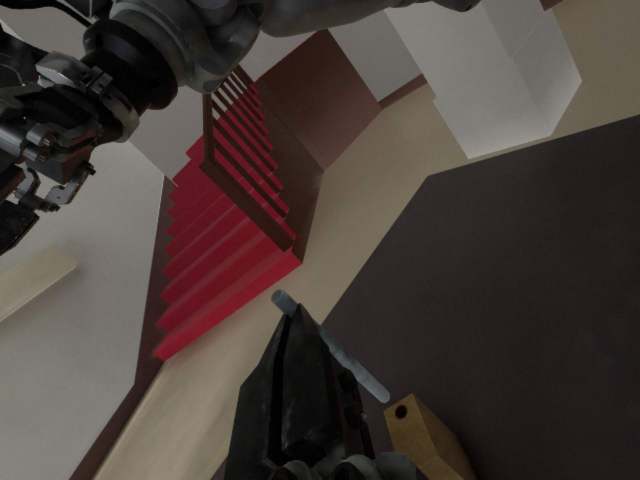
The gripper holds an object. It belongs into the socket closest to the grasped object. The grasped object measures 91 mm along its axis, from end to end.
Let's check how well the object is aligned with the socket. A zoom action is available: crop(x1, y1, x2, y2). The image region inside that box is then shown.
crop(340, 340, 450, 450)
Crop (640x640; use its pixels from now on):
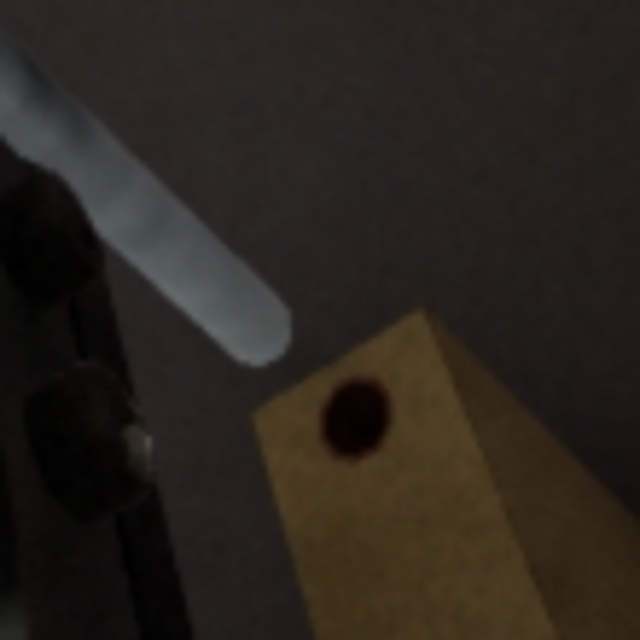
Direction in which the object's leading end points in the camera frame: [0.55, 0.67, 0.50]
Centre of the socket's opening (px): [355, 418]
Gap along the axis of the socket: 20 mm
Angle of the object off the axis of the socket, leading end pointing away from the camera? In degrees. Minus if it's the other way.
11.4
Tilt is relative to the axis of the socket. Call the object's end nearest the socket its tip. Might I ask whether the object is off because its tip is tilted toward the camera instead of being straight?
No
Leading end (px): [262, 331]
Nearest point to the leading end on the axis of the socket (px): [234, 304]
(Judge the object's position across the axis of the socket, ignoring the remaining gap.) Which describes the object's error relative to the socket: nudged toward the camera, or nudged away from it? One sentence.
It's nudged toward the camera.
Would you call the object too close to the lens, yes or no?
Yes
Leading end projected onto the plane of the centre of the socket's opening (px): [385, 447]
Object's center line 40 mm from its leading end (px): [34, 118]
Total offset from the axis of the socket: 4 mm
